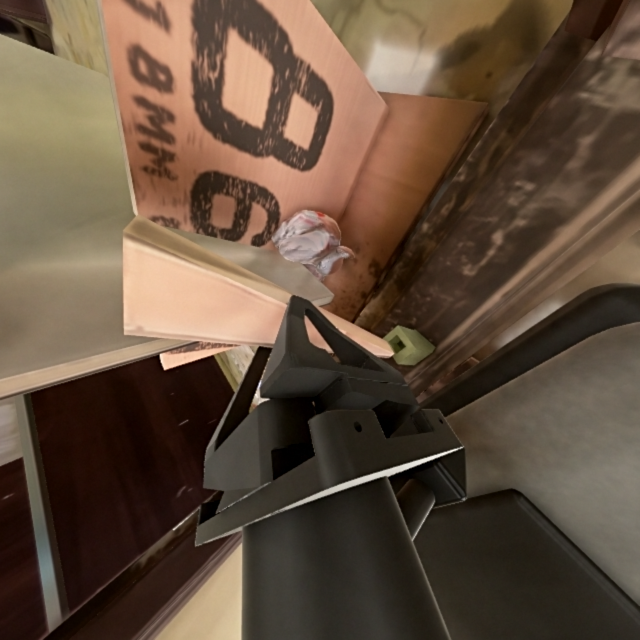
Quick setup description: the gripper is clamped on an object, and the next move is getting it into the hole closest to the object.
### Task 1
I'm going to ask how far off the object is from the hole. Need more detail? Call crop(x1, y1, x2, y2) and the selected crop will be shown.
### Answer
crop(330, 310, 430, 410)
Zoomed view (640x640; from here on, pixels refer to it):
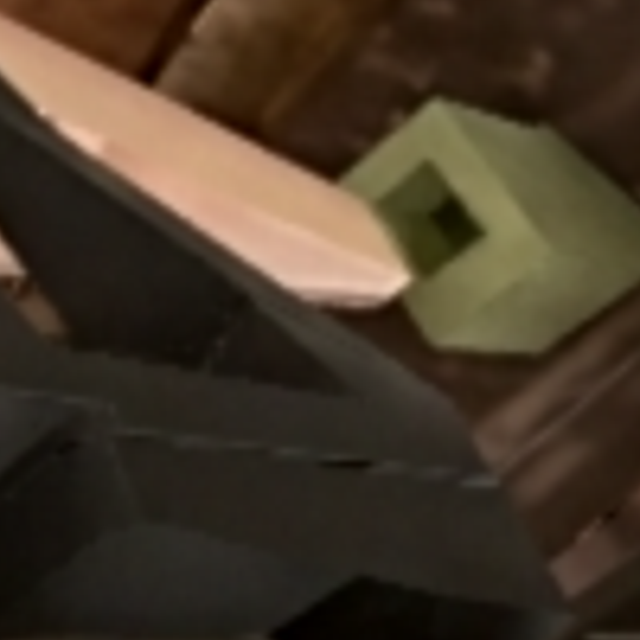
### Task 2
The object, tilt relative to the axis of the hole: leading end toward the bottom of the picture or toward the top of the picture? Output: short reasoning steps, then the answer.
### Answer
Leading end at (369, 252)
50 mm back along its center line: (179, 203)
If it were straight, that would be at (190, 226)
The difference has a component of 20.0 px toward the top of the picture
At about 6.64 px/mm, that's 20.0 / 6.64 = 3.0 mm
Its tail end leans asin(3.0 / 50) = 3° that way, so its leading end points toward the bottom of the picture
=> Down
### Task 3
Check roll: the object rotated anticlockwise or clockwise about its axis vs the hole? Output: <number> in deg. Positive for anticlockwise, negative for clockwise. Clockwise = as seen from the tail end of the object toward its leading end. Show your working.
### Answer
Across its leading end, its midline runs from (351, 267) to (387, 238)
Matched to the hole, that would run from (351, 267) to (387, 237)
So it's rolled about 0°
=> 0
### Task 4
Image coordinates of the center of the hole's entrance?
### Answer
(427, 218)
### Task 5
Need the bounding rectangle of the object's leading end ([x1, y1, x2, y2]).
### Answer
[328, 199, 413, 307]
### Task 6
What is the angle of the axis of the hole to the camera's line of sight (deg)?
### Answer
29 degrees
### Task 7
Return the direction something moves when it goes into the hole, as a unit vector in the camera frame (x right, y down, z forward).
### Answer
[0.75, 0.18, 0.63]
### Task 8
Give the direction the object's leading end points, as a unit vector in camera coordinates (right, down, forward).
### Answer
[0.78, 0.24, 0.58]
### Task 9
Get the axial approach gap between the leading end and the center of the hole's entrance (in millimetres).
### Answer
17.2 mm
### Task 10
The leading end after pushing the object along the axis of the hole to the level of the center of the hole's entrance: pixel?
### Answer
(419, 260)
